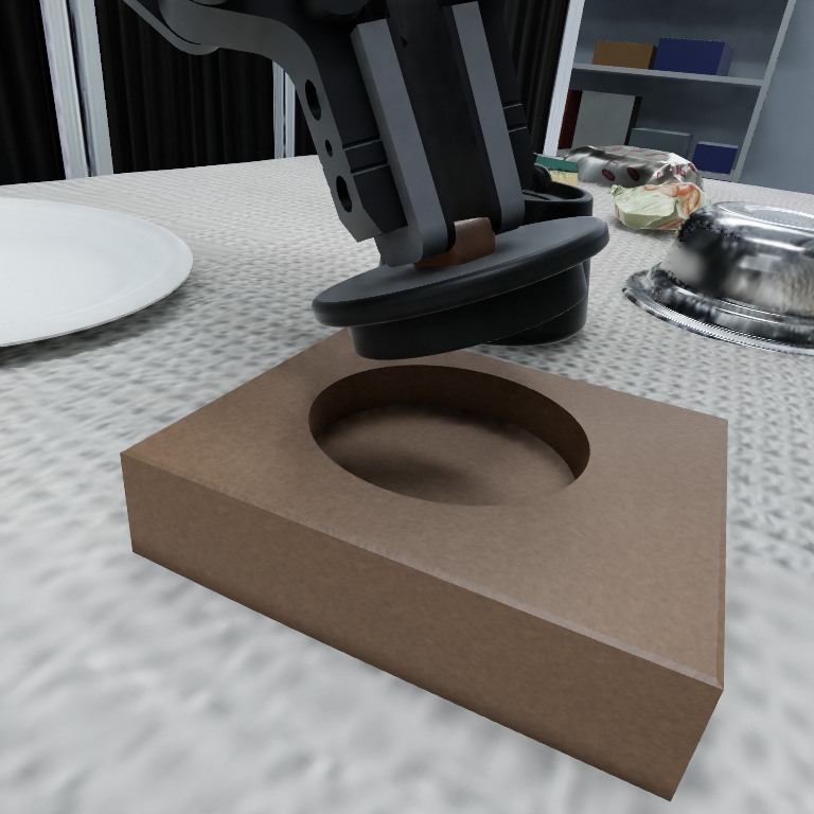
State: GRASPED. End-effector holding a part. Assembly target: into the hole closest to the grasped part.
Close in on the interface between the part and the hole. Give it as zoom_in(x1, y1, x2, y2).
zoom_in(170, 180, 650, 660)
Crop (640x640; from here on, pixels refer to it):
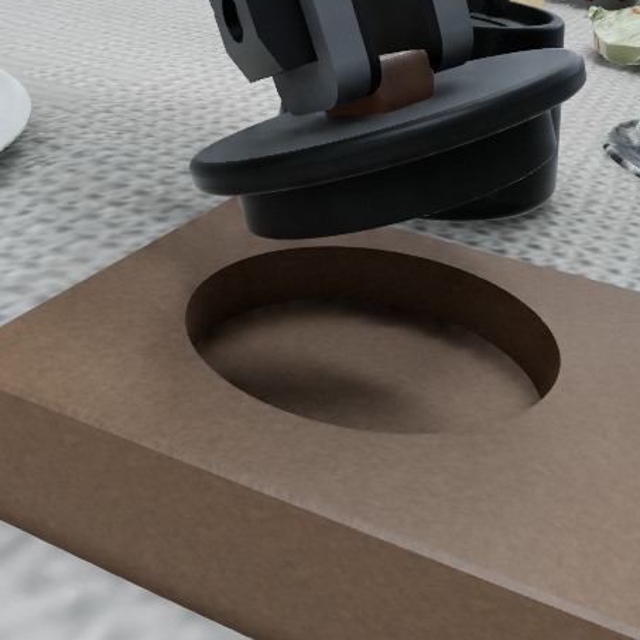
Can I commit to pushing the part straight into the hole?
Not yet. Tilt the part's top 22° right and 6° to the near side, pivoting on its bottom. Shift the part 0.8 mm left and 2.7 mm to the near side. Then slide it straight in.
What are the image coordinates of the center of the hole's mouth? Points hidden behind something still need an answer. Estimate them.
[372, 322]
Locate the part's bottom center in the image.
[397, 183]
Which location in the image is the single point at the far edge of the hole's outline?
[383, 250]
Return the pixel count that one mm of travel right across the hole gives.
6.1
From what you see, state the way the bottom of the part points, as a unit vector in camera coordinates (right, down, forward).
[0.27, 0.91, 0.31]
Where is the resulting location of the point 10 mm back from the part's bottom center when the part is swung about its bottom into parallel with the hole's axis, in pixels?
[407, 120]
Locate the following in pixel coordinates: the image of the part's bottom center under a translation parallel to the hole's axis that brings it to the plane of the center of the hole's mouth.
[378, 315]
